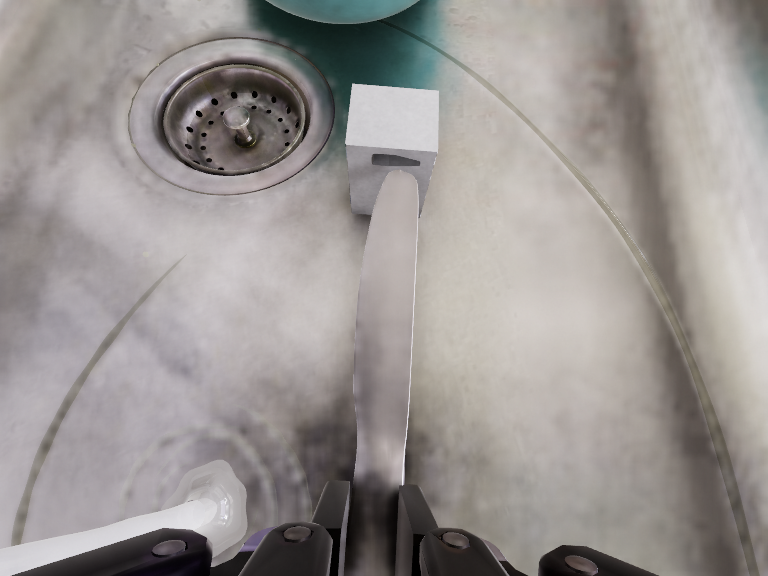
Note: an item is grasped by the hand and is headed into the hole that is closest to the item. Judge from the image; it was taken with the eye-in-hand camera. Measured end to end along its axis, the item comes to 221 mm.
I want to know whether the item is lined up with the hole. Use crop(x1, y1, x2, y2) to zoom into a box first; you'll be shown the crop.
crop(300, 110, 480, 290)
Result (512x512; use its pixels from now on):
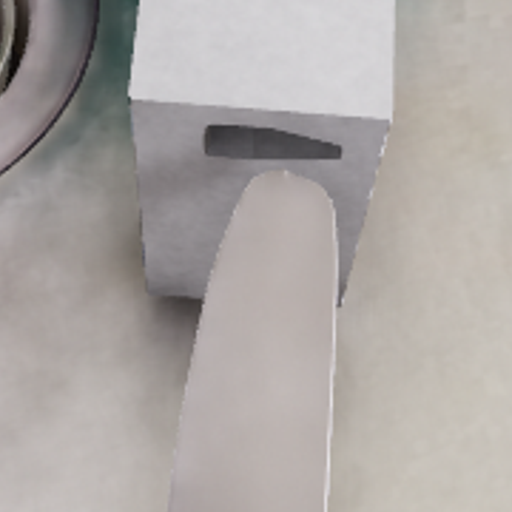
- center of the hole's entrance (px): (273, 145)
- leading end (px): (286, 170)
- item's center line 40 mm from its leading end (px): (267, 447)
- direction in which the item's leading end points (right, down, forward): [0.07, -0.94, 0.32]
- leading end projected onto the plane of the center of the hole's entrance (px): (288, 124)

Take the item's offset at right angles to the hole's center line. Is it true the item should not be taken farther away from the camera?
No

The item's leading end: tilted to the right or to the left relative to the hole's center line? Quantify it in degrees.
right, 0.7 degrees

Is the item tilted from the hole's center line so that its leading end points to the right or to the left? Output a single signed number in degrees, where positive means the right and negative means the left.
0.7
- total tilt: 0.7 degrees
